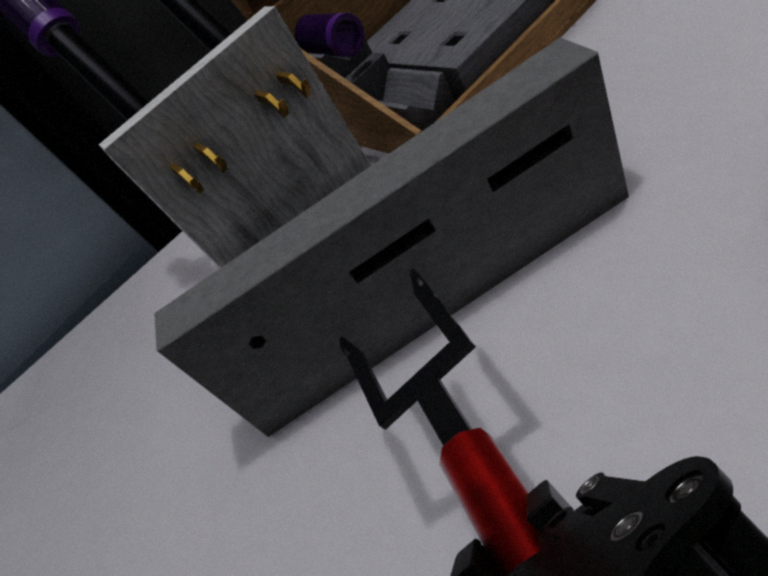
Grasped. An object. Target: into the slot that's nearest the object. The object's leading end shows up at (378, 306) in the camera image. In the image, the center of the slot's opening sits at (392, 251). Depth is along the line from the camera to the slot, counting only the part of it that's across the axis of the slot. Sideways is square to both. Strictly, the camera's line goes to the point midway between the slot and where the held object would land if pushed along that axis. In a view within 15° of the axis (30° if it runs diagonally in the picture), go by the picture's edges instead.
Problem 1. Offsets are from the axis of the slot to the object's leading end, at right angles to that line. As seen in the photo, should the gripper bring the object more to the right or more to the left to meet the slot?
It should bring it more to the right.
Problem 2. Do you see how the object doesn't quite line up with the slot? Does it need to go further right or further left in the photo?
It needs to go further right.
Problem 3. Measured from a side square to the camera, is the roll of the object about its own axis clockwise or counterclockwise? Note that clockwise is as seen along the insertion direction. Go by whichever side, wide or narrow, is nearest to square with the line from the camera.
counterclockwise
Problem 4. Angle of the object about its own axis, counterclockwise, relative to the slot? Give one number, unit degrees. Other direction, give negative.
12
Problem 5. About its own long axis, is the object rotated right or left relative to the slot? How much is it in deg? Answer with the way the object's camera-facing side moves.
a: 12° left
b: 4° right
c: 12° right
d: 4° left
a
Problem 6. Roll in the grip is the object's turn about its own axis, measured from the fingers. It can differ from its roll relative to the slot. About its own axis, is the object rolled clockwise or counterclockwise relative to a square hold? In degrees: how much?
0°
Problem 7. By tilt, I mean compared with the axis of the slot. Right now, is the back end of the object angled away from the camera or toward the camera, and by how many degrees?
Toward the camera, 4 degrees
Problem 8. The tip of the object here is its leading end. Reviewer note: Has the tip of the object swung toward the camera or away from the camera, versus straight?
The tip has swung 4° away from the camera.
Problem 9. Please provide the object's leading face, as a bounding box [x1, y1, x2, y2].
[338, 267, 418, 343]
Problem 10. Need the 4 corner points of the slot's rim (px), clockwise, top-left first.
(348, 272), (429, 217), (436, 230), (357, 283)
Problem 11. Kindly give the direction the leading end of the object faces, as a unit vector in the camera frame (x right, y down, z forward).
[-0.33, -0.50, 0.80]
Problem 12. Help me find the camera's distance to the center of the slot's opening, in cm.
26.4 cm
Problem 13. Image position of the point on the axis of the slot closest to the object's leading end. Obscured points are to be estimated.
(417, 287)
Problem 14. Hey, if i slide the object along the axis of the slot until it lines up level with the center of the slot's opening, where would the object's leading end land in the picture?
(356, 268)
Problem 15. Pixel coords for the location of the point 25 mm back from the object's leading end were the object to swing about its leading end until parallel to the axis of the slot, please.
(399, 343)
